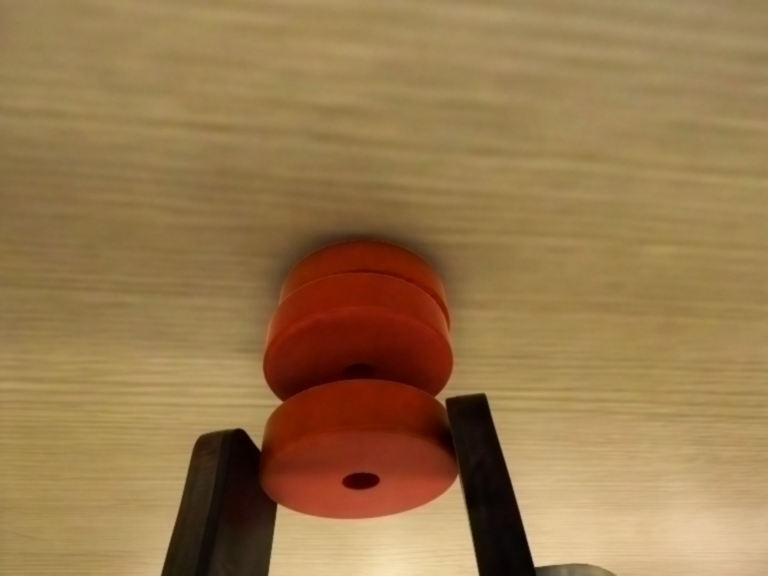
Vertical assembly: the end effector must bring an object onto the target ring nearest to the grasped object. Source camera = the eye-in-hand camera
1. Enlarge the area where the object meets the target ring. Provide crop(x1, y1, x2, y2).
crop(200, 220, 520, 540)
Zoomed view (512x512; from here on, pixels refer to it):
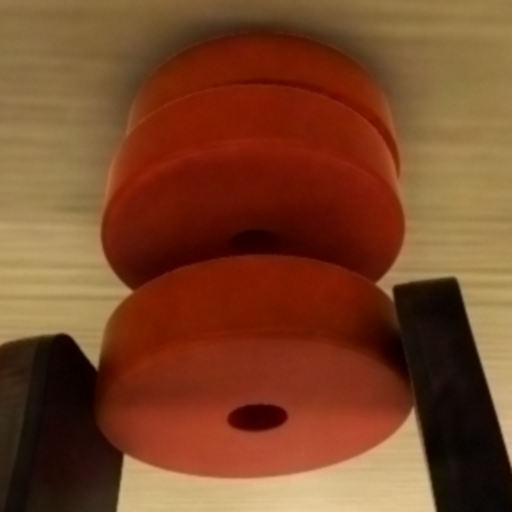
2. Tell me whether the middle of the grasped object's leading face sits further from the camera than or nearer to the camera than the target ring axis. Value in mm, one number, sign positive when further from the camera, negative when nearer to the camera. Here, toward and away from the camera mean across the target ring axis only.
9
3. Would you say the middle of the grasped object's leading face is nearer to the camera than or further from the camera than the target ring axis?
Further
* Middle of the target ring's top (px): [255, 247]
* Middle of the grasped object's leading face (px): [254, 339]
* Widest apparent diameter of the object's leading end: 300 px
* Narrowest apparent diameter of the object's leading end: 155 px
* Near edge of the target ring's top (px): [253, 140]
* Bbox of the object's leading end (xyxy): [102, 251, 402, 407]
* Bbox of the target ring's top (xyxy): [100, 142, 406, 328]
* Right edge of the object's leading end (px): [401, 333]
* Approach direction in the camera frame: [-0.05, -0.68, 0.73]
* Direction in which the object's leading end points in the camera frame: [-0.06, -0.69, 0.72]
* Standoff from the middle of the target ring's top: 7 mm
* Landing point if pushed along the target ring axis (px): [253, 291]
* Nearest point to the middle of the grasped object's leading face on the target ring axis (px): [256, 297]
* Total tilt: 1°
